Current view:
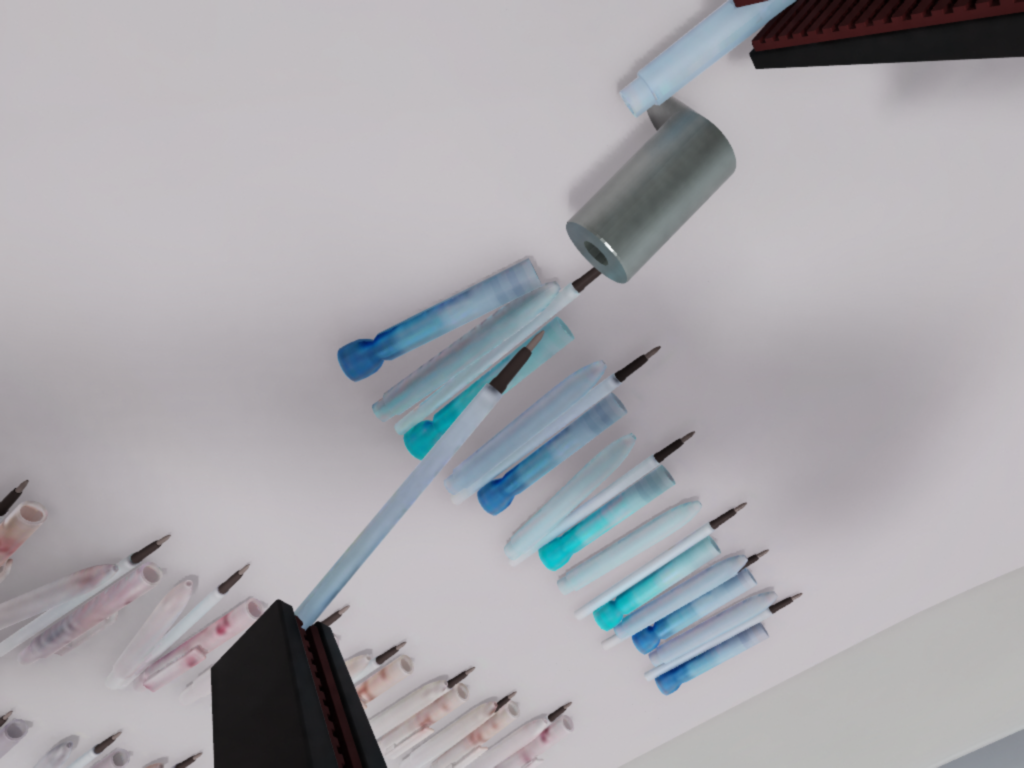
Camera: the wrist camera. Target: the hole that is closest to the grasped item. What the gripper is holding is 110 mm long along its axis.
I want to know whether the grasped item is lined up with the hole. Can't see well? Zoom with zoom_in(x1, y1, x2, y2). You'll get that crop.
zoom_in(470, 200, 680, 410)
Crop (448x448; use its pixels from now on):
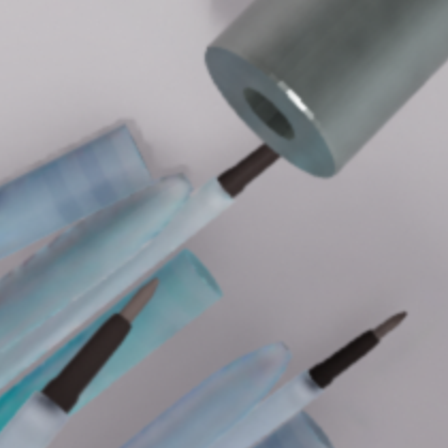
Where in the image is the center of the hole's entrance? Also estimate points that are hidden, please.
(268, 114)
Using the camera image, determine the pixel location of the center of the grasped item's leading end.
(158, 278)
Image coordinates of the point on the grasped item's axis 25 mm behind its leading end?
(31, 429)
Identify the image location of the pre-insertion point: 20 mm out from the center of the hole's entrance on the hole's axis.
(160, 224)
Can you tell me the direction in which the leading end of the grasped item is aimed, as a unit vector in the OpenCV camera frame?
[0.63, -0.76, 0.16]
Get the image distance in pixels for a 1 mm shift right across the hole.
7.8
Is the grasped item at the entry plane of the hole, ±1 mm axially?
no
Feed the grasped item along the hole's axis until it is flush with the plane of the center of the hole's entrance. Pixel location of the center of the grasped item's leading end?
(295, 138)
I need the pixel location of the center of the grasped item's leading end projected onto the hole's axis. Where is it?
(131, 253)
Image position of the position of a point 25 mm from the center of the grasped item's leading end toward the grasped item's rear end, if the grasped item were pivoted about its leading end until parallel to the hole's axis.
(19, 419)
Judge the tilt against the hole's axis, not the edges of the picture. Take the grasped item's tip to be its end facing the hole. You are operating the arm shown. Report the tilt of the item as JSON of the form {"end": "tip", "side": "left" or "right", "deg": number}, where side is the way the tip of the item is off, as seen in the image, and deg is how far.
{"end": "tip", "side": "left", "deg": 4}
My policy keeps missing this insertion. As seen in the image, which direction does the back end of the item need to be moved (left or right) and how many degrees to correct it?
Left, 4 degrees
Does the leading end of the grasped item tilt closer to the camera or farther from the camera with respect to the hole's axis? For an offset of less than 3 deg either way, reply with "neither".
farther
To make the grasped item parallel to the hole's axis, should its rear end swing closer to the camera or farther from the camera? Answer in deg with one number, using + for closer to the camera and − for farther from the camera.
-6
